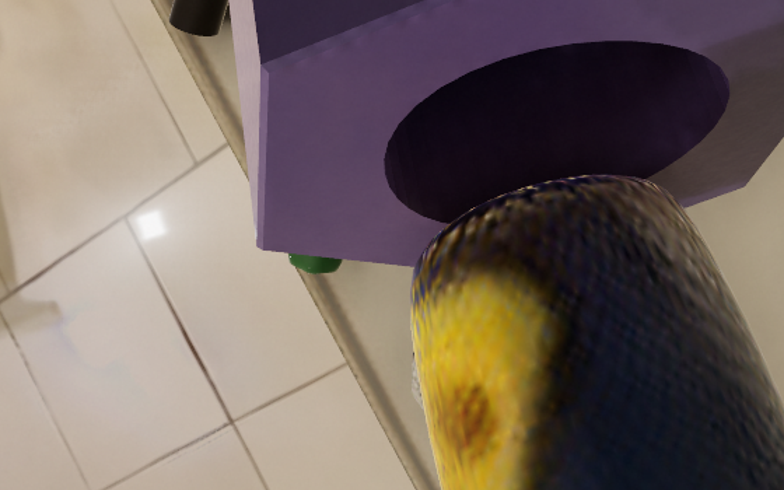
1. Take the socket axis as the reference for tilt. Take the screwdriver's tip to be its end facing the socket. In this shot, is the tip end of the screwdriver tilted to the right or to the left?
It's tilted to the left.
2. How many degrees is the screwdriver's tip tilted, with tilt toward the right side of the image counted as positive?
-4°
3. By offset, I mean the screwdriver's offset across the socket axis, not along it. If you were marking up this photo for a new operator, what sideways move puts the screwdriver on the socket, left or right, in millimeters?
Right, 4 mm
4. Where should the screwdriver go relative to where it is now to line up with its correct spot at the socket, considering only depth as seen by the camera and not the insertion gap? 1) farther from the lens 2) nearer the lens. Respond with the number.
2
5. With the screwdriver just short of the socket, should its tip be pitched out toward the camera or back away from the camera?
Back away from the camera
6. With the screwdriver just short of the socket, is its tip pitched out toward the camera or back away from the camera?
Out toward the camera
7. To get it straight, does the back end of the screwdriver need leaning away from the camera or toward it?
Toward the camera
